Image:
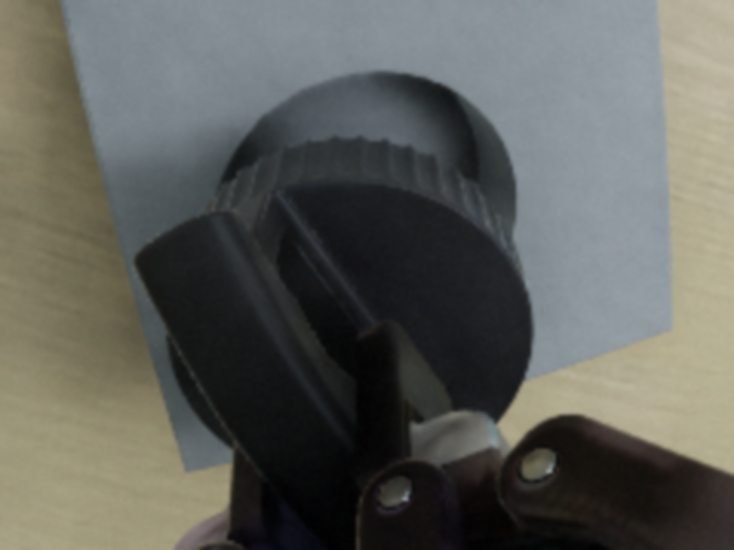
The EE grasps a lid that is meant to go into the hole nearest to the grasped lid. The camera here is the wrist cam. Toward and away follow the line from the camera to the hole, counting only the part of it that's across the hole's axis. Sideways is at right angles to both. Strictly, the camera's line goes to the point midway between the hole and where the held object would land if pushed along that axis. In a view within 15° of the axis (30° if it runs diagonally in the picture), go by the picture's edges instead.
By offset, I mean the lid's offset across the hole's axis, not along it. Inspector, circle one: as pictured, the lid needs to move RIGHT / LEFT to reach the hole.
Right
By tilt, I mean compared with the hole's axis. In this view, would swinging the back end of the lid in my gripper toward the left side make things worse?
Yes
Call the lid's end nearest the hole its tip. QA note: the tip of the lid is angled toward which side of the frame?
Right
